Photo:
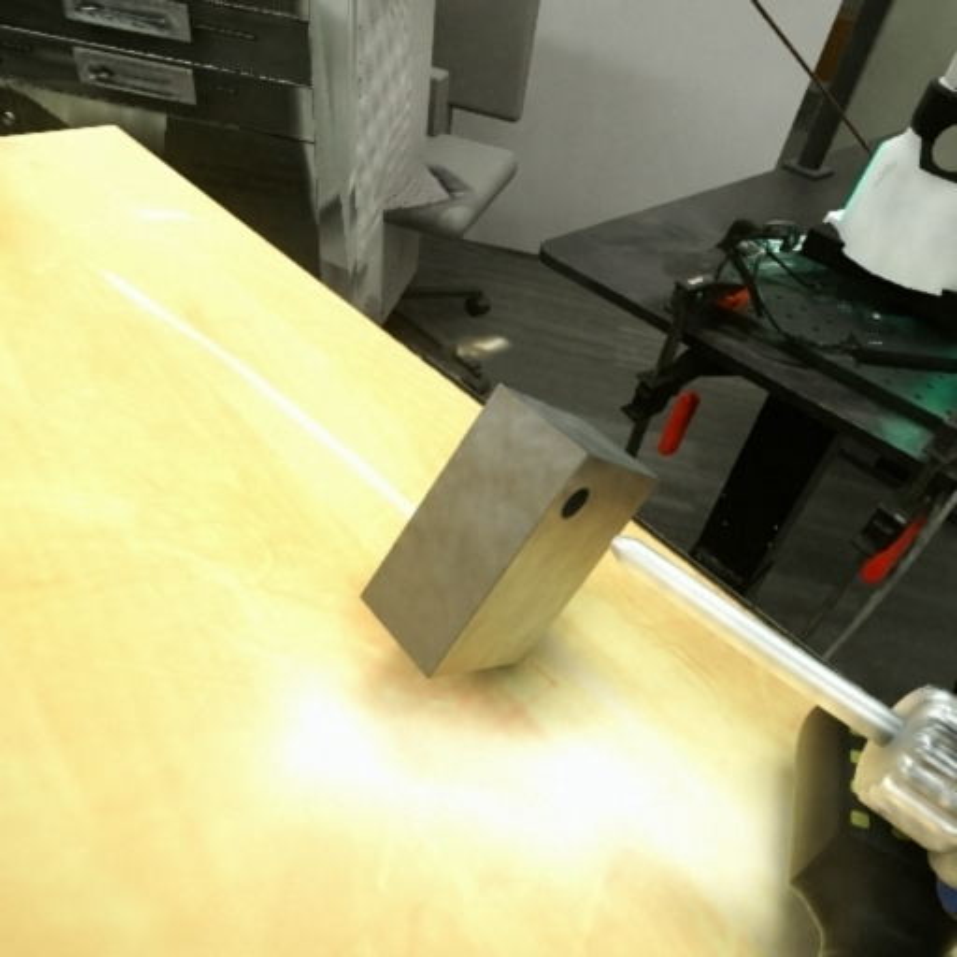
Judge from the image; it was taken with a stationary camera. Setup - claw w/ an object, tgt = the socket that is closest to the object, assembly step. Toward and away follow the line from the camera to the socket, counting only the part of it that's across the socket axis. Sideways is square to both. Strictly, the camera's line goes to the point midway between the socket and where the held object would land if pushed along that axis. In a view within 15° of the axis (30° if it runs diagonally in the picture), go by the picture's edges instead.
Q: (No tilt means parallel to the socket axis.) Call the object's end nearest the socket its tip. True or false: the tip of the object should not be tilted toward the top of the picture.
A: False

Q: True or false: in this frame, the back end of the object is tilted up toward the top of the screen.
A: True

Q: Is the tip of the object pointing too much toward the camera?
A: Yes

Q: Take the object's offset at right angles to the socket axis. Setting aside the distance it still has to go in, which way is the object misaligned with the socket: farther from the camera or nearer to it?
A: Farther

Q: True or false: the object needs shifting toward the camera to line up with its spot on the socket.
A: True

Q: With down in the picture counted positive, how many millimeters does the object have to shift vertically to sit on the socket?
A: -0.8 mm

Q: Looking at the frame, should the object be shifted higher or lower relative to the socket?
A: Higher
